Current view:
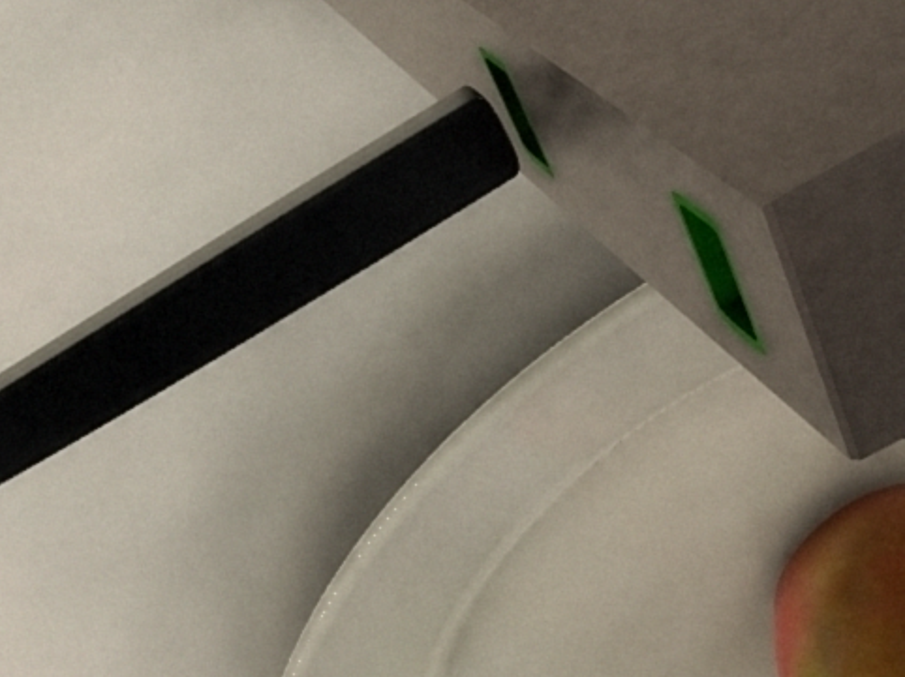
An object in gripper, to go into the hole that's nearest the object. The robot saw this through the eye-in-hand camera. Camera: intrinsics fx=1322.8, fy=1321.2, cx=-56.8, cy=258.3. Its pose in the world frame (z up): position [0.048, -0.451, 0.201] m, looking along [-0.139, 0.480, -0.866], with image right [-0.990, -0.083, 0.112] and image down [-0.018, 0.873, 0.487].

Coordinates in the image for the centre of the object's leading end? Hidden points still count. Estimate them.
(499, 125)
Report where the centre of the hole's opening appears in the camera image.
(516, 112)
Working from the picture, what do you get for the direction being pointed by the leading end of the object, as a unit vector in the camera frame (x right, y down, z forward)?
[0.83, -0.52, -0.21]
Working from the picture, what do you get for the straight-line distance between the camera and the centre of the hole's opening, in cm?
14.7 cm
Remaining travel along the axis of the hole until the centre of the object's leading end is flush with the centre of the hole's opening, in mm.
2.4 mm
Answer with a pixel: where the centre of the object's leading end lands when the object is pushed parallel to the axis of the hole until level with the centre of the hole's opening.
(521, 113)
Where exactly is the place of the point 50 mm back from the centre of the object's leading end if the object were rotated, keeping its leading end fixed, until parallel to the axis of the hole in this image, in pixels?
(75, 375)
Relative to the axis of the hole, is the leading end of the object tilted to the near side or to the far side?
Near side
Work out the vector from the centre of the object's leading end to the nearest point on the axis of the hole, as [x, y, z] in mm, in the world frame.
[-0.4, 0.5, -1.5]
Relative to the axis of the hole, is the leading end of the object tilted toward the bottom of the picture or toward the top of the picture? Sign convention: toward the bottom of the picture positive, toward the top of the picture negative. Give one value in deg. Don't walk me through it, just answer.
0
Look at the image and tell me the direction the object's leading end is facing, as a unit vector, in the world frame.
[-0.78, -0.63, 0.02]
